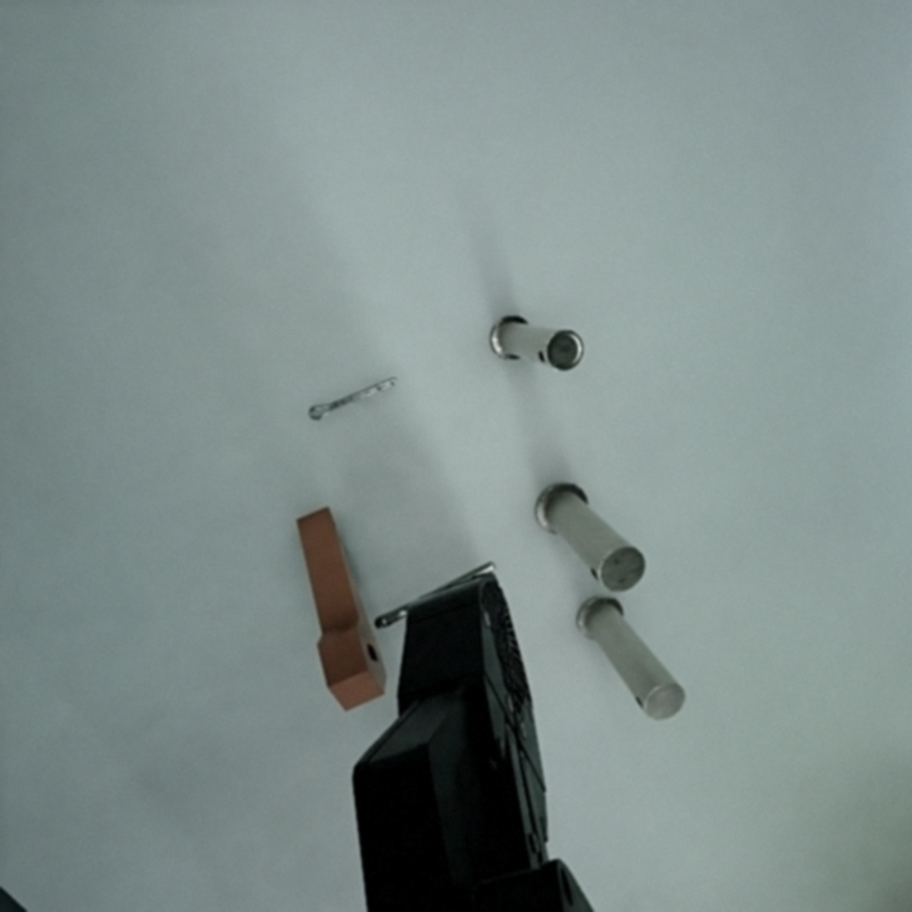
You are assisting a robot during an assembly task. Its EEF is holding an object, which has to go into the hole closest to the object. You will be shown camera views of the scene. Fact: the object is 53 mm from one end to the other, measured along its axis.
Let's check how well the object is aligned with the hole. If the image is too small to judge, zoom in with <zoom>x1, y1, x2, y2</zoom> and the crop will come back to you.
<zoom>320, 550, 470, 700</zoom>
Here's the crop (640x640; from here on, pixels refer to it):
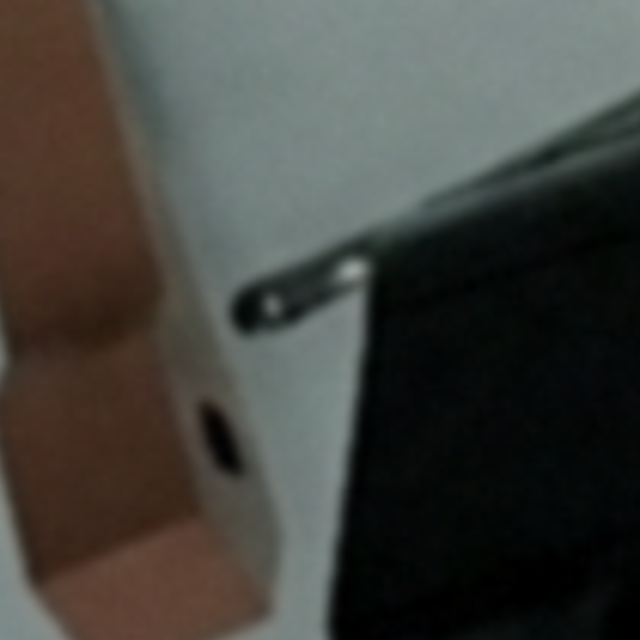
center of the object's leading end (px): (234, 323)
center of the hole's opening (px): (220, 438)
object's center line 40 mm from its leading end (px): (618, 129)
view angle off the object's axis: 78°
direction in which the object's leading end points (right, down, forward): [-0.90, 0.44, -0.07]
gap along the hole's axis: 5.3 mm
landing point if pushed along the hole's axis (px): (181, 346)
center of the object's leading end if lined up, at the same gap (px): (273, 415)

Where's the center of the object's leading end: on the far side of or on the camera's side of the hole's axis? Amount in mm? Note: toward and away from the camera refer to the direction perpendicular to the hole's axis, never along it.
Can't tell exactly from this view: probably between 8.0 mm to the camera's side and 3.0 mm to the far side. I'd look again from closer, or from another side.

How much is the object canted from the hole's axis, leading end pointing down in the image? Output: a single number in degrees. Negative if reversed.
3

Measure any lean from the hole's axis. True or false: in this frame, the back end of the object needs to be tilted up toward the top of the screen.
False
